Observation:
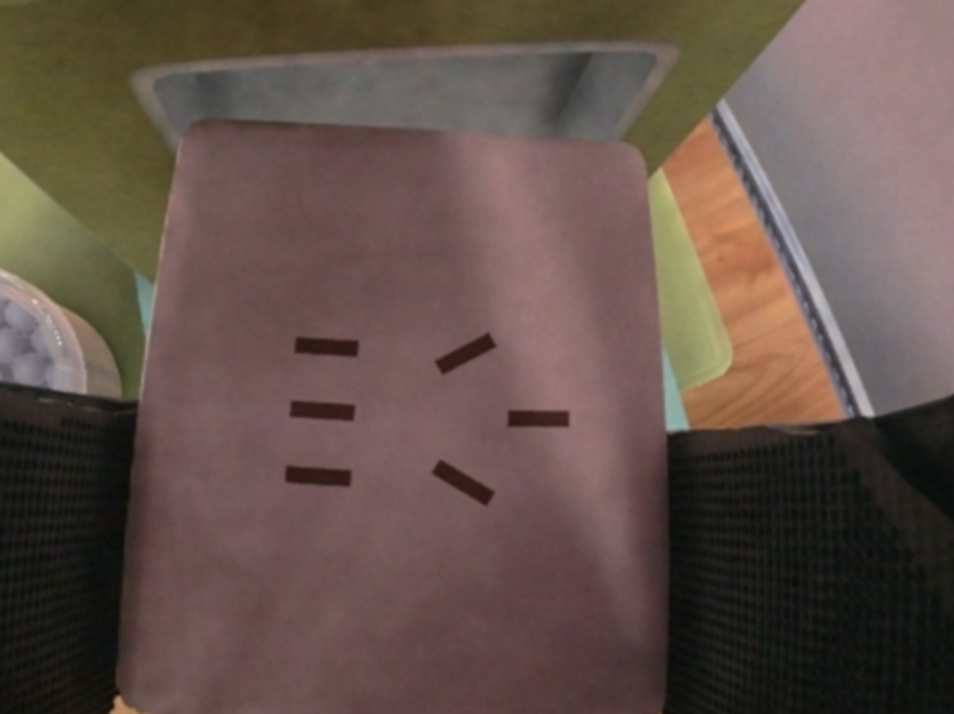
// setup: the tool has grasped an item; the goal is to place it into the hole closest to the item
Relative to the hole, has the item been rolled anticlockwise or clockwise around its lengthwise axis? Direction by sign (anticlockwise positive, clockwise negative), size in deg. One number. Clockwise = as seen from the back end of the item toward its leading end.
-1
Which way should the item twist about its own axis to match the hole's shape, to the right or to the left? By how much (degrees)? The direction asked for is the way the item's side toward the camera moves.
left, 1°
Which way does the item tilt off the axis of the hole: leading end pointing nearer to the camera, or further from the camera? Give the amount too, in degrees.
further, 6°
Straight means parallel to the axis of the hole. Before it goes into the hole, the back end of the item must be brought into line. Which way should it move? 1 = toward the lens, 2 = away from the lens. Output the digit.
2
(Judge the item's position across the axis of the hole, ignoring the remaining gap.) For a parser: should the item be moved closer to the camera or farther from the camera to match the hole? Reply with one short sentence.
It should be moved closer to the camera.
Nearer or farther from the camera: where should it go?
nearer
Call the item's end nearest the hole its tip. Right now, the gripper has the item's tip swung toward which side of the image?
Right
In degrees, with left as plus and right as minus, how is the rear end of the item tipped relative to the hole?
+6°
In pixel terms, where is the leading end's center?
x=405, y=212
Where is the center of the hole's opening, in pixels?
x=402, y=157
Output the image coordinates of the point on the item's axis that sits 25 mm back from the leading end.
x=399, y=369
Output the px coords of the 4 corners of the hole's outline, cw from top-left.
x=145, y=76, x=666, y=50, x=557, y=208, x=232, y=228
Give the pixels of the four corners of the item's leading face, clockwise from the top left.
x=185, y=109, x=644, y=136, x=548, y=277, x=246, y=261
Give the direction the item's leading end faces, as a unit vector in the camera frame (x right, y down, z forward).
[0.04, -0.90, 0.43]
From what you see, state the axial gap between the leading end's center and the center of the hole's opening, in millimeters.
7.7 mm
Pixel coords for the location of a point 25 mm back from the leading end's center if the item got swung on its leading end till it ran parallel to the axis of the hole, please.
x=419, y=371
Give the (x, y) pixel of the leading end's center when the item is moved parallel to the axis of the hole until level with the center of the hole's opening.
x=402, y=166
